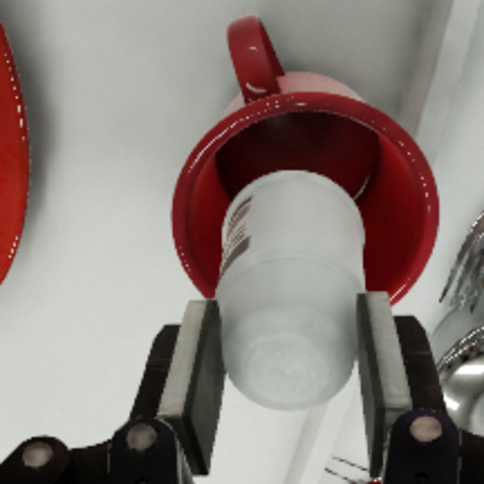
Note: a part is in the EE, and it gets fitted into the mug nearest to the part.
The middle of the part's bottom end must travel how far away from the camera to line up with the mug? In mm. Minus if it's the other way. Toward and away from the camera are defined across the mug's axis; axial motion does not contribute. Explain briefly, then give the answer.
Leading end at (293, 237), mug at (307, 229)
Gap along the axis ≈ 6.6 mm
Pushed straight in, it lands at (293, 228)
Its miss has a component of 1.5 px towards the camera
Scale that way ≈ 2.71 px/mm
Offset = 1.5 / 2.71 = 0.6 mm
=> 0.6

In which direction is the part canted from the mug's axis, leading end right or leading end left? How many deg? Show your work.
Leading end at (293, 237)
50 mm back along its center line: (290, 321)
If it were straight, that would be at (294, 326)
The difference has a component of 3.5 px left
At about 4.08 px/mm, that's 3.5 / 4.08 = 0.9 mm
Its rear end leans asin(0.9 / 50) = 1° that way, so its leading end points right
=> right, 1°
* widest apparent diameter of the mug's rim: 240 px
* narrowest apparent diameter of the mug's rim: 217 px
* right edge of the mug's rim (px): (427, 224)
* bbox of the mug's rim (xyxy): [187, 110, 427, 328]
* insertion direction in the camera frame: [0.01, -0.37, 0.93]
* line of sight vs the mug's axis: 25°
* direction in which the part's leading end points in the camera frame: [0.03, -0.34, 0.94]
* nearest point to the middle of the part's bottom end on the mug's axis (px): (308, 238)
